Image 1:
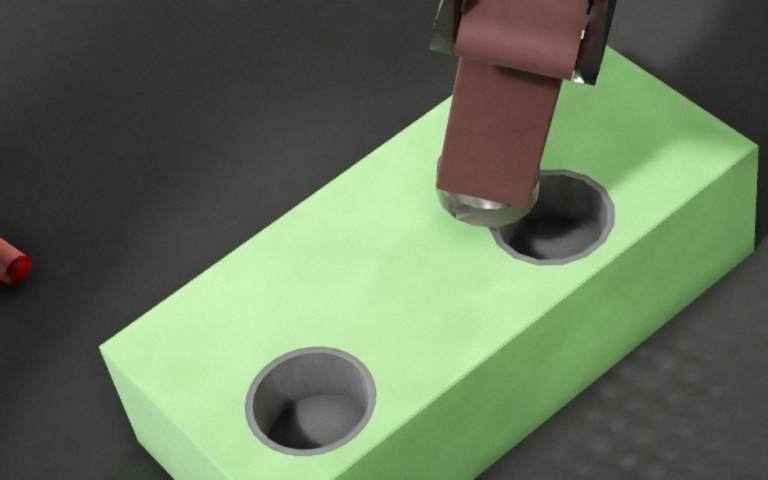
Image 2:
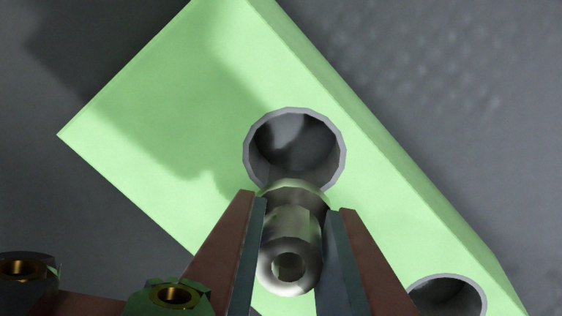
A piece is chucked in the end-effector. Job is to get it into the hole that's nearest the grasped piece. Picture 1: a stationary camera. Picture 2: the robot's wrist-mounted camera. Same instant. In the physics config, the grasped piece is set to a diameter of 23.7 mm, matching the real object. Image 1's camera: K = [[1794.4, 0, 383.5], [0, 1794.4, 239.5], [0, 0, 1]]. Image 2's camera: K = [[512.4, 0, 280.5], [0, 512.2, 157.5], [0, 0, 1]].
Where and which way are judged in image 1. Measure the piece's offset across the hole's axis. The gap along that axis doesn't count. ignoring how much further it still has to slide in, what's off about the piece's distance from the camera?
it's too far

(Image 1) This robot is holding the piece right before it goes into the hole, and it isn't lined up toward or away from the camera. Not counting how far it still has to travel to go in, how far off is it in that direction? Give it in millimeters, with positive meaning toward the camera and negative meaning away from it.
-1.4 mm

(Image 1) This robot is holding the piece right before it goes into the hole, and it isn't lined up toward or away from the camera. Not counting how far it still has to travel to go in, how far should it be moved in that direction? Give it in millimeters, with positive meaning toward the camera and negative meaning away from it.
+1.4 mm

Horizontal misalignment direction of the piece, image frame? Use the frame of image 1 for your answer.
left

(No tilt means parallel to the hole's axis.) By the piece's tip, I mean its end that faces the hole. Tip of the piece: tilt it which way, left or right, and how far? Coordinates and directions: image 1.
7° to the right

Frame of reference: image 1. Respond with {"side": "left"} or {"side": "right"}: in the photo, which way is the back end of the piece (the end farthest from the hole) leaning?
{"side": "right"}

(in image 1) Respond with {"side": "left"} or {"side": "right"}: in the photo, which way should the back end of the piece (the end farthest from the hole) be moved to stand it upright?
{"side": "left"}
